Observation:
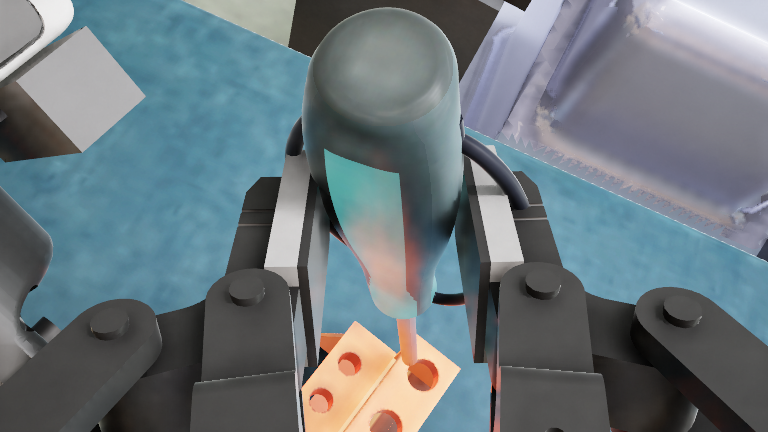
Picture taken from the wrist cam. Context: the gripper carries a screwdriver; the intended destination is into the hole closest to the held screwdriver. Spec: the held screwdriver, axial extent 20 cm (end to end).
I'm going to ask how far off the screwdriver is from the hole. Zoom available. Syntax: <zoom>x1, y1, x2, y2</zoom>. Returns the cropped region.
<zoom>360, 310, 480, 430</zoom>
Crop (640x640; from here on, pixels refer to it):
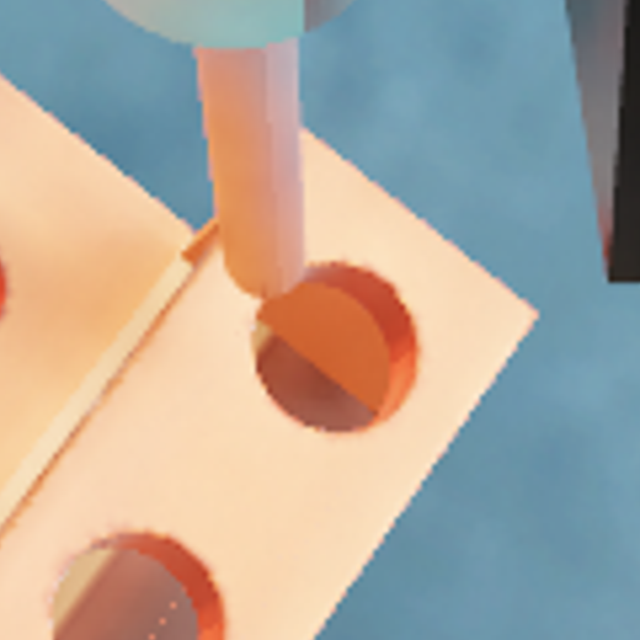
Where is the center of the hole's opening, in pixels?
(335, 346)
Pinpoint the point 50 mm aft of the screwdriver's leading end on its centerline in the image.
(251, 101)
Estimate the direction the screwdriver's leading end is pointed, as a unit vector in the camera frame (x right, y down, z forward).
[0.05, 0.39, 0.92]
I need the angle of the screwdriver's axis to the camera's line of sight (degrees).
12.5°
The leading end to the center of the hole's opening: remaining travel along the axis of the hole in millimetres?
11.4 mm
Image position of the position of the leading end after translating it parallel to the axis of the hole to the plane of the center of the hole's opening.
(230, 316)
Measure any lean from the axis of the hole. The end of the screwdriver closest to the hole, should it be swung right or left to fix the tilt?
It should be swung left.
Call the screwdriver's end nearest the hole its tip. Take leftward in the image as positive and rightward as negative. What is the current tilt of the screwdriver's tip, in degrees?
-14.9°
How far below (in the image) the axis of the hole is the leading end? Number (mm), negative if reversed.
-1.9
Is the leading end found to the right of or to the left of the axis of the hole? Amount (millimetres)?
left, 8.0 mm
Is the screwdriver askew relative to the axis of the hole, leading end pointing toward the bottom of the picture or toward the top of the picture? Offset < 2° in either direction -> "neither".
neither
